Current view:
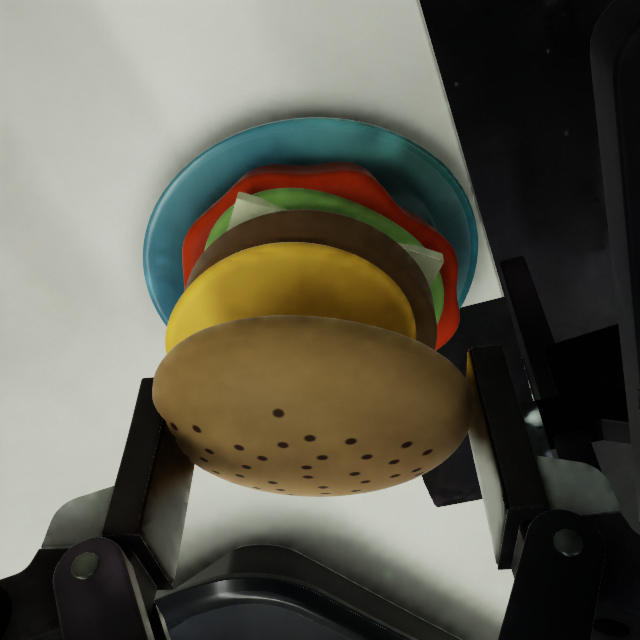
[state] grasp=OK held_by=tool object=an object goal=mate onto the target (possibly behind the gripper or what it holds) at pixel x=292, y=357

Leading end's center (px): [314, 384]
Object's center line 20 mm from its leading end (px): [308, 471]
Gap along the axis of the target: 19 mm
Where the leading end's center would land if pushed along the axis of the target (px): [319, 331]
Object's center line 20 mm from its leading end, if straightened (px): [308, 454]
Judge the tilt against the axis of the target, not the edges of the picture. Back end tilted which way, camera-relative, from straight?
Away from the camera.
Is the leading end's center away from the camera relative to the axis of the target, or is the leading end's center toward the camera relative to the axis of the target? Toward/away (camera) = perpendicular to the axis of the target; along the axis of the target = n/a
Toward
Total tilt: 21°
